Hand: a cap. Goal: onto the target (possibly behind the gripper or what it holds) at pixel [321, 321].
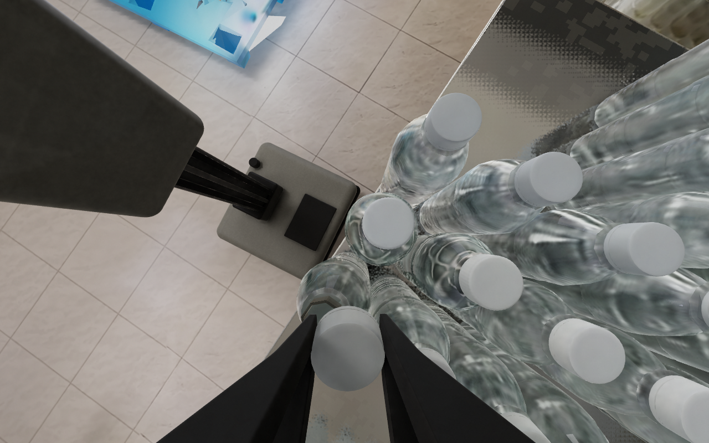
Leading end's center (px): (347, 337)
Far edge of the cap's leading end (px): (336, 366)
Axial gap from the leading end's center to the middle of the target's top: 26.6 mm
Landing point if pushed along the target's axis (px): (351, 318)
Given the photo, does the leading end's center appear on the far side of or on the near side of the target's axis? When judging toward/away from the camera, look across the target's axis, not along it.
Near side
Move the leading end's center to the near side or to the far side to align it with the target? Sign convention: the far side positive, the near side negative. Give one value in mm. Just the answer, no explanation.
7.0
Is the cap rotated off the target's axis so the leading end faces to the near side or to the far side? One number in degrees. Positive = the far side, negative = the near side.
-9
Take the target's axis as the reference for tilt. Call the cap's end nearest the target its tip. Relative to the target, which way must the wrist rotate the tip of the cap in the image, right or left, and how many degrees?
Right, 7 degrees
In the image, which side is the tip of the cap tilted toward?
Left
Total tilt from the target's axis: 11°
